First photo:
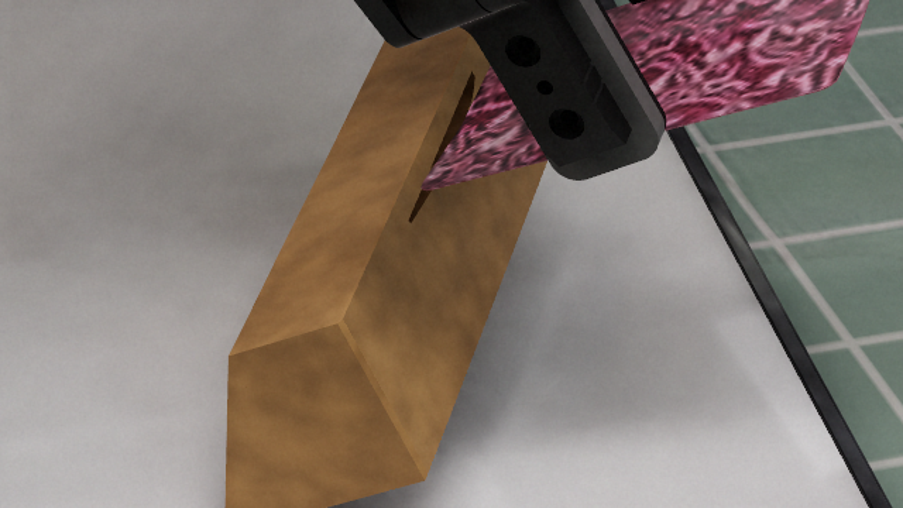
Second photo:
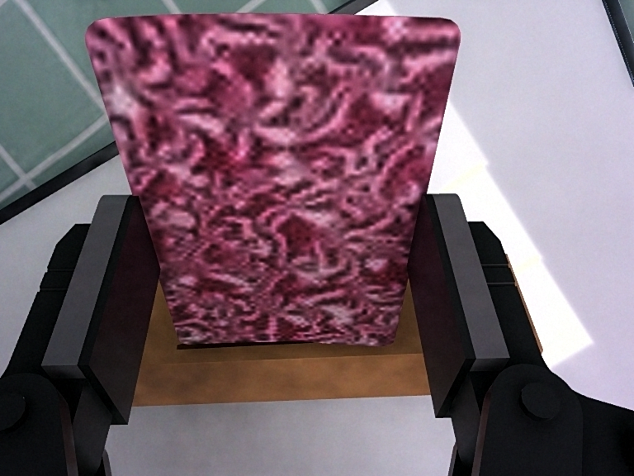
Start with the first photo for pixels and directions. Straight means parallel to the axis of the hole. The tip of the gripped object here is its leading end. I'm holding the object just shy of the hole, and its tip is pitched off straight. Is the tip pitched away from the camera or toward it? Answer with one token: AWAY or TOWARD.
AWAY
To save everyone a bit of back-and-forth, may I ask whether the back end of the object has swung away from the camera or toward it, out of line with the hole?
Toward
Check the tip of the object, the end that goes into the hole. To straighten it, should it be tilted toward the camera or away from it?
Toward the camera
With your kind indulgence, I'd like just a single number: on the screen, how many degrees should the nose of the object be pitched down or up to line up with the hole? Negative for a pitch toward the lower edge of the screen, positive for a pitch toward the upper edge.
-2°
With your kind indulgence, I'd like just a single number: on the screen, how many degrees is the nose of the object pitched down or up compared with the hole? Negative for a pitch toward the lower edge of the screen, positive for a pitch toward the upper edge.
+2°
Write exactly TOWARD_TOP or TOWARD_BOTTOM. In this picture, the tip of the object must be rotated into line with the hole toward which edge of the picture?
TOWARD_BOTTOM
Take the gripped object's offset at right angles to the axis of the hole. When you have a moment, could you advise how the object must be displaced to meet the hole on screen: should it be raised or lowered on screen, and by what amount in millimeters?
Lowered, 5 mm
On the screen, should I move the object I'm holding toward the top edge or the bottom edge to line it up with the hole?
bottom
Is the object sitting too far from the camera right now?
No
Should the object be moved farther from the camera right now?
Yes
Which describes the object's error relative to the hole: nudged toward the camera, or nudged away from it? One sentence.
It's nudged toward the camera.
